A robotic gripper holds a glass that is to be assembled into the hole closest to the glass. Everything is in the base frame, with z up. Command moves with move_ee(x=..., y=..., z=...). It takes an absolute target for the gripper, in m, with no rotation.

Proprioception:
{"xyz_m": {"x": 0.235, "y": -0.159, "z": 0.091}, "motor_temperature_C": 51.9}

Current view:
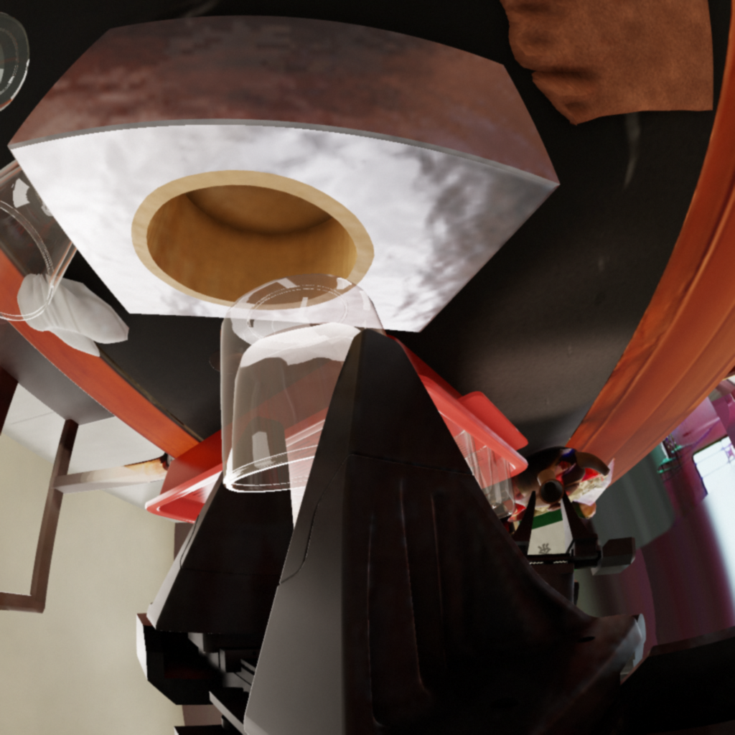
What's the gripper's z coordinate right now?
0.091 m

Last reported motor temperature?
51.9 C
